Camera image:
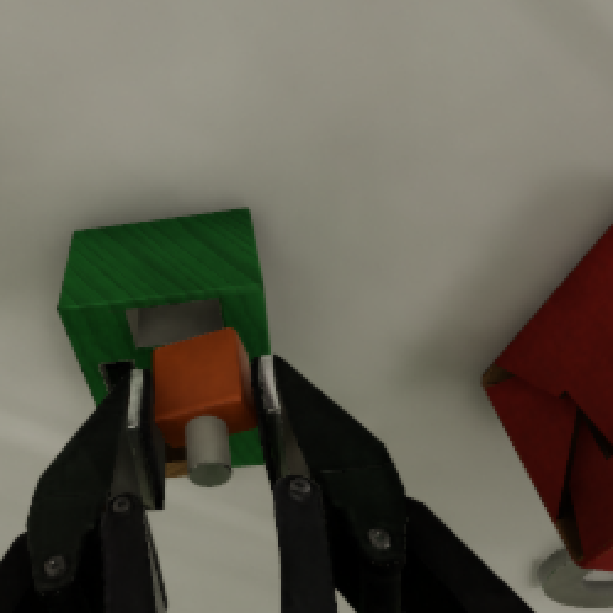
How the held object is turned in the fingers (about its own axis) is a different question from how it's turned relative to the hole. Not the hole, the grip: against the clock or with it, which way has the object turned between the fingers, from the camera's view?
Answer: against

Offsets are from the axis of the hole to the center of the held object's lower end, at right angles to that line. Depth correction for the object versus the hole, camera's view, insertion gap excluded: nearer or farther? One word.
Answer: nearer

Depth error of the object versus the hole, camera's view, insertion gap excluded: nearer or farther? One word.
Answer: farther

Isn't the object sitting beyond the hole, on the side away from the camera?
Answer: Yes

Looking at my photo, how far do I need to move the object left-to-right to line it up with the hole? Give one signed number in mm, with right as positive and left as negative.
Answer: -6 mm

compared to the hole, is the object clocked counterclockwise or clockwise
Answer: counterclockwise

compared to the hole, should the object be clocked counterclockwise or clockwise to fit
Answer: clockwise
